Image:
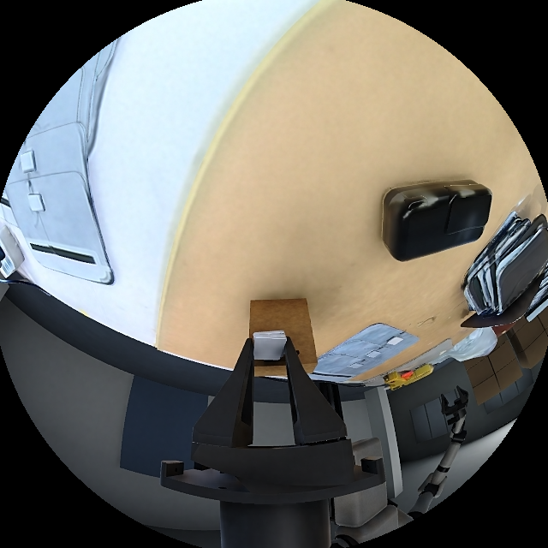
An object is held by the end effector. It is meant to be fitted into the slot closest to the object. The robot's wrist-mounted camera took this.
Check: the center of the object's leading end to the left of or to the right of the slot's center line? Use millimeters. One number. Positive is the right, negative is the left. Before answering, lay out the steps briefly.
Leading end at [269, 357], slot at [281, 356]
Gap along the axis ≈ 0.1 mm
Pushed straight in, it lands at [269, 357]
Its miss has a component of 12.0 px to the left
Scale that way ≈ 1.26 px/mm
Offset = 12.0 / 1.26 = 9.5 mm
Final answer: -9.5
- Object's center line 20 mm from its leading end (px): [269, 345]
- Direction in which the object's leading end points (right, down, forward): [-0.01, 0.76, 0.65]
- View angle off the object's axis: 25°
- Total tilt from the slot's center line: 3°
